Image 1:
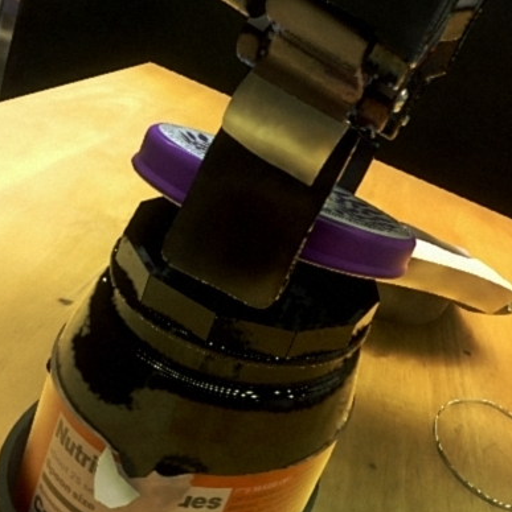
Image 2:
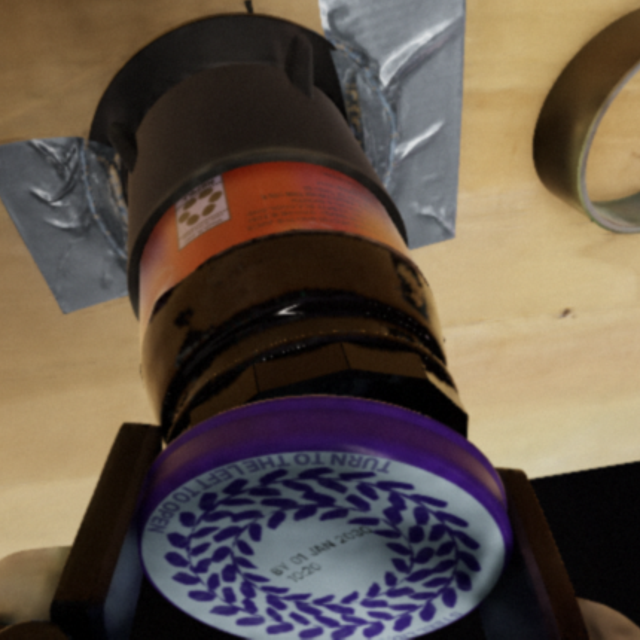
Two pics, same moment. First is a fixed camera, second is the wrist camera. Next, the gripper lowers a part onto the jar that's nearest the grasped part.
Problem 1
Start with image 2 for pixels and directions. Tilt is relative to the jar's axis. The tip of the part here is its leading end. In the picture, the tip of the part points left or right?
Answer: right
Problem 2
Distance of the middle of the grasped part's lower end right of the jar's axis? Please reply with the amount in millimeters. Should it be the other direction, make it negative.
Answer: -2.7
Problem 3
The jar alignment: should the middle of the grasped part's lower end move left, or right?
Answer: Right
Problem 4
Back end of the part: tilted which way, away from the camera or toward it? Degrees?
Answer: Toward the camera, 4.7°
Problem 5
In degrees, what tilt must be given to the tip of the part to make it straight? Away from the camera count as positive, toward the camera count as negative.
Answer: -4.7°
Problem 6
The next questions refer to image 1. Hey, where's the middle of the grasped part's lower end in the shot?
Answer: [279, 216]
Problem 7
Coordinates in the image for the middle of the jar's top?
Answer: [264, 251]
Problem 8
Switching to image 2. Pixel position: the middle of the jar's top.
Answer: [326, 478]
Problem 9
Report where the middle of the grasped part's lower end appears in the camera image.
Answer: [322, 520]
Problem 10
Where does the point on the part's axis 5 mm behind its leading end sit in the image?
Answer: [322, 545]
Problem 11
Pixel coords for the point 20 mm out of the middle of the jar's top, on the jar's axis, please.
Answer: [352, 575]
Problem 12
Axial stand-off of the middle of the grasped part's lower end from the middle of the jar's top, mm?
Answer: 8.7 mm
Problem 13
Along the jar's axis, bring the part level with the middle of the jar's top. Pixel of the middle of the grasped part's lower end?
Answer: [313, 480]
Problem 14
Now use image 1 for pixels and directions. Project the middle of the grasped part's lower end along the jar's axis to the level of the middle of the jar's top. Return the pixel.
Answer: [267, 246]
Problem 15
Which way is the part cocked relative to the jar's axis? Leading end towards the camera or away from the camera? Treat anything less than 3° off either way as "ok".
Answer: Towards
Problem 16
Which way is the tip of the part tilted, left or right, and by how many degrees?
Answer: Left, 2.8 degrees
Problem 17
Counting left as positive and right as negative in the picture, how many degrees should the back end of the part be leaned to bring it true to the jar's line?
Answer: 2.8°
